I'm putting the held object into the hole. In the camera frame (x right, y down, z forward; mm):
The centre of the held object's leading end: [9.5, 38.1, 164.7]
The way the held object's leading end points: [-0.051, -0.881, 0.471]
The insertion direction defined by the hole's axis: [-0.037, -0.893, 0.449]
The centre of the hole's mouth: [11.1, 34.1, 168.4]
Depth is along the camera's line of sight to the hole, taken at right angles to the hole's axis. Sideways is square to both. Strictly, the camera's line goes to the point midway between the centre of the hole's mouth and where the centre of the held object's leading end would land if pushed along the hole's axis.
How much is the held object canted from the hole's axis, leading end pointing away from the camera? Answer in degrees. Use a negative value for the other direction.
1

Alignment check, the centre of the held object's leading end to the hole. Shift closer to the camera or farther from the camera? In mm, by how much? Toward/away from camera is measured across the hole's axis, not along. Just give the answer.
Farther, 1.6 mm

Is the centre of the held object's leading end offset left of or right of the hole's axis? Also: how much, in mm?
Left, 1.7 mm

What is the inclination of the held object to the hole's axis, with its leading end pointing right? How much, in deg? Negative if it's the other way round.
-1
